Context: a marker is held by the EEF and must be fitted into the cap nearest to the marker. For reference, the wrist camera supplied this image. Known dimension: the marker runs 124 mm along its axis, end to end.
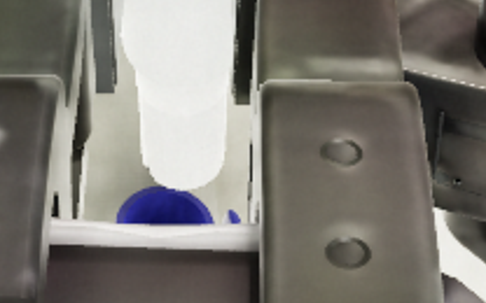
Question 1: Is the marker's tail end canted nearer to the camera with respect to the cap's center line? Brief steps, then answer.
If it were straight, the marker would be seen about 32° from end-on
It's seen about 30° from end-on
Its tail end leans 32 - 30 = 2° nearer to the camera, so its leading end points further from the camera
=> Yes
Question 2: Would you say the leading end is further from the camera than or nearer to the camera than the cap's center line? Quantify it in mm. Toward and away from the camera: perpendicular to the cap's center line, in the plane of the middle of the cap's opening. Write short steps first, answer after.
Leading end at (183, 154), cap at (165, 229)
Gap along the axis ≈ 19.7 mm
Pushed straight in, it lands at (166, 218)
Its miss has a component of 10.5 px further from the camera
Scale that way ≈ 5.63 px/mm
Offset = 10.5 / 5.63 = 1.9 mm
=> Further, 1.9 mm
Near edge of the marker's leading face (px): (173, 189)
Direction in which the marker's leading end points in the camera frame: [0.05, 0.50, 0.87]
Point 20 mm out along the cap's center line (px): (183, 164)
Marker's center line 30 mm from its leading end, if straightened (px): (214, 34)
